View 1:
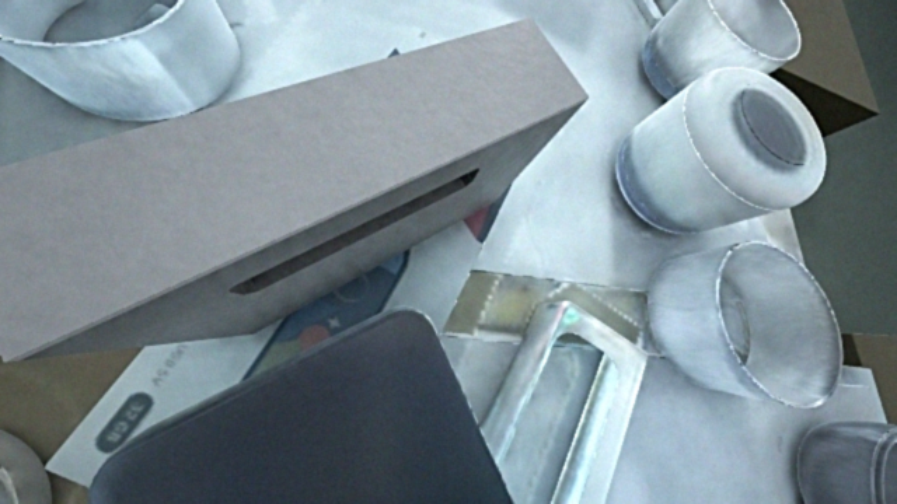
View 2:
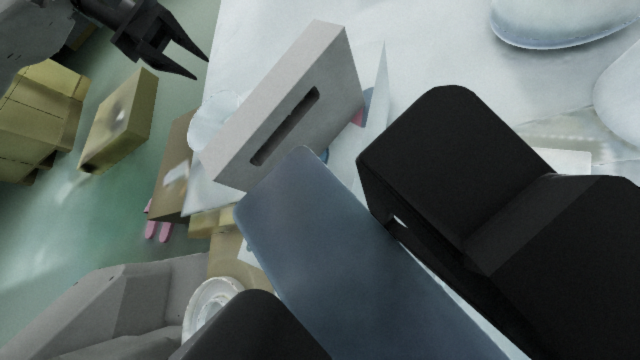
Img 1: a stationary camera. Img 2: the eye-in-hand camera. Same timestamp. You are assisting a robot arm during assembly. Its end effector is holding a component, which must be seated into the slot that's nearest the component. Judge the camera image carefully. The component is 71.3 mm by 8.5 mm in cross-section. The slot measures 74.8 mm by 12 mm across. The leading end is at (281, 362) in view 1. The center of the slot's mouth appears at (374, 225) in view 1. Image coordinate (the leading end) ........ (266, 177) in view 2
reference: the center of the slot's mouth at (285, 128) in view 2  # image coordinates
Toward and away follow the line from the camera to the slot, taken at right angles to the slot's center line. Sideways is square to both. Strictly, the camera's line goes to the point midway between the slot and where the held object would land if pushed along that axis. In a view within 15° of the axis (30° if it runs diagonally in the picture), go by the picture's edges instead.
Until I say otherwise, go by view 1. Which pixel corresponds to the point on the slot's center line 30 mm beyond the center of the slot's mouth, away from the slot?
(428, 315)
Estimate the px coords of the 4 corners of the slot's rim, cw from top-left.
(223, 291), (481, 166), (470, 184), (249, 295)
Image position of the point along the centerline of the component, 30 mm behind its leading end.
(335, 477)
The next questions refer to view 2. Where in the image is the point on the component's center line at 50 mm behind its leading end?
(309, 234)
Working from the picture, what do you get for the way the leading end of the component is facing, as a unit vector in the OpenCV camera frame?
[-0.62, -0.69, 0.36]
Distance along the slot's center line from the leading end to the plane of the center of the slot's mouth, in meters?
0.021 m
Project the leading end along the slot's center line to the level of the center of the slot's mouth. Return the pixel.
(253, 161)
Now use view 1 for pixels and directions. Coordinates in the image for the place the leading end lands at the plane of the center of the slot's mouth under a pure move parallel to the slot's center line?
(241, 287)
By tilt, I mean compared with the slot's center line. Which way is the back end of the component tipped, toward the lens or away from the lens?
Away from the lens
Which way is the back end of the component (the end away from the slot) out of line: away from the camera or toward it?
Away from the camera
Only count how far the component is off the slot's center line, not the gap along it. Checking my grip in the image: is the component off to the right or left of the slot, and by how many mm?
Left, 35 mm
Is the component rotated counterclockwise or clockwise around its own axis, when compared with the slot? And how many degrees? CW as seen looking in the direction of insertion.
0 degrees
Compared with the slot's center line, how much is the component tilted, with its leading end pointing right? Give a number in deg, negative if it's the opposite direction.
4
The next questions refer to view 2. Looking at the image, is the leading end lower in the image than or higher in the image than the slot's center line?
Lower
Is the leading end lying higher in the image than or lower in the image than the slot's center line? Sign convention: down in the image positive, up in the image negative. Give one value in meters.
0.035
